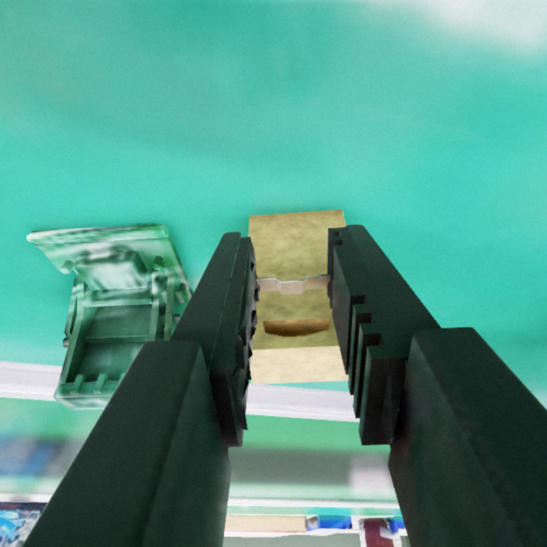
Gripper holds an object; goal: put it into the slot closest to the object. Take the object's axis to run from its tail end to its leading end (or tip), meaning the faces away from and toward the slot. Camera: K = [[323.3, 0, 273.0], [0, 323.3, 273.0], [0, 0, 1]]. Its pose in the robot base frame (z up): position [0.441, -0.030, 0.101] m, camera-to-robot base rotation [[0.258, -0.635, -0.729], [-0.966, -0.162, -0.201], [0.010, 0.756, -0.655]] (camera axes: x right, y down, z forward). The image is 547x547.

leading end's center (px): [295, 287]
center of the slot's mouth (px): [296, 327]
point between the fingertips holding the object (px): [294, 263]
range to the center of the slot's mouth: 9.5 cm
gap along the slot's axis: 20.9 mm
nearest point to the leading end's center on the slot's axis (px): [294, 281]
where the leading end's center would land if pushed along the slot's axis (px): [297, 332]
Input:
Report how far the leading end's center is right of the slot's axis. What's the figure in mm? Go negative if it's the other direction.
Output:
0.1
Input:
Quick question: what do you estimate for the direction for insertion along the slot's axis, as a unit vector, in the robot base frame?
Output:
[-0.94, -0.34, 0.00]
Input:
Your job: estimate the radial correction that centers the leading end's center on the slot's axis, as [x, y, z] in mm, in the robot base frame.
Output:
[0.0, 0.1, -1.7]
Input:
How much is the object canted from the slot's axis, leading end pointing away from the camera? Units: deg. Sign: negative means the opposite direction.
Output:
23
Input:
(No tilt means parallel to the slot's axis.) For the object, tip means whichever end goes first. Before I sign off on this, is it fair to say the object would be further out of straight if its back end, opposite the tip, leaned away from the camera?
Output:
No
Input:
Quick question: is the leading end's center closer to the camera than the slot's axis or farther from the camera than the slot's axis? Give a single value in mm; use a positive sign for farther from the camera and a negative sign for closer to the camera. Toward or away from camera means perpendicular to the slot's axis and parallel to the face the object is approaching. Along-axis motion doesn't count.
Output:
-1.7
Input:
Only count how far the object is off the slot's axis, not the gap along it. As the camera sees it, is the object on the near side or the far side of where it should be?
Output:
the near side
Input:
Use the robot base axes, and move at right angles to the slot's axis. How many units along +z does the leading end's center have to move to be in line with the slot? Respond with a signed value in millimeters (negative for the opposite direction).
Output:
-1.7
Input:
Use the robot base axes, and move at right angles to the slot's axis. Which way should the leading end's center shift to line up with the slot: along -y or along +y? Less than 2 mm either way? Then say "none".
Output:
none
